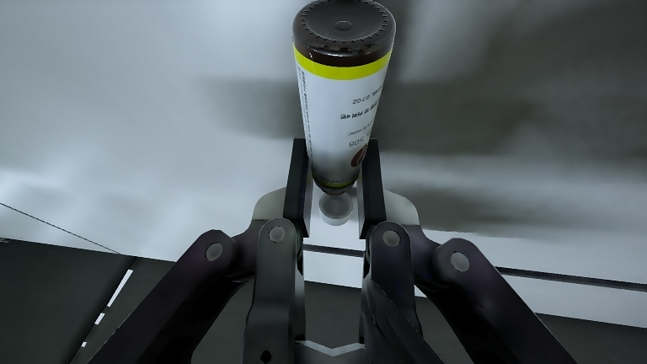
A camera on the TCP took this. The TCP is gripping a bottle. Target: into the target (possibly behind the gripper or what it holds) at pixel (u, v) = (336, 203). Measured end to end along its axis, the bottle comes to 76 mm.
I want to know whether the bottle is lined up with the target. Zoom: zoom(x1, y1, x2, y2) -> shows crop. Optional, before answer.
zoom(230, 50, 450, 270)
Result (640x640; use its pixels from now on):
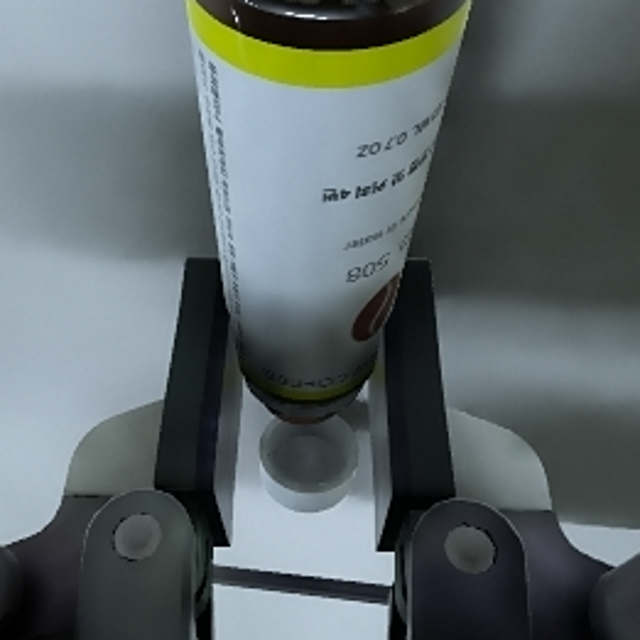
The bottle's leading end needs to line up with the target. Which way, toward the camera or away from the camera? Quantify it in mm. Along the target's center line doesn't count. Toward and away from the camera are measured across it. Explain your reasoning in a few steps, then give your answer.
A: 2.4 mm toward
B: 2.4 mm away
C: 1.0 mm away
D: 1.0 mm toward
Leading end at [303, 384], target at [308, 448]
Gap along the axis ≈ 26.2 mm
Pushed straight in, it lands at [299, 457]
Its miss has a component of 9.7 px toward the camera
Scale that way ≈ 4.06 px/mm
Offset = 9.7 / 4.06 = 2.4 mm
So: B
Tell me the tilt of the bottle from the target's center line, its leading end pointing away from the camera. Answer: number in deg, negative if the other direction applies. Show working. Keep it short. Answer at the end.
Leading end at [303, 384]
50 mm back along its center line: [316, 171]
If it were straight, that would be at [317, 134]
The difference has a component of 33.7 px toward the camera
At about 5.19 px/mm, that's 33.7 / 5.19 = 6.5 mm
Its back end leans asin(6.5 / 50) = 7° that way, so its leading end points away from the camera
So: 7
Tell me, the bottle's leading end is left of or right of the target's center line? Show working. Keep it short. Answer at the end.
Leading end at [303, 384], target at [308, 448]
Gap along the axis ≈ 26.2 mm
Pushed straight in, it lands at [299, 457]
Its miss has a component of 8.9 px left
Scale that way ≈ 4.68 px/mm
Offset = 8.9 / 4.68 = 1.9 mm
So: Left
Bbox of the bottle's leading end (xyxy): [258, 346, 348, 426]
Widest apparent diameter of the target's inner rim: 84 px
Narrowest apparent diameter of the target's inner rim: 72 px
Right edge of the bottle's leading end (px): [349, 388]
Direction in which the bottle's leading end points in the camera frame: [0.01, 0.48, 0.88]
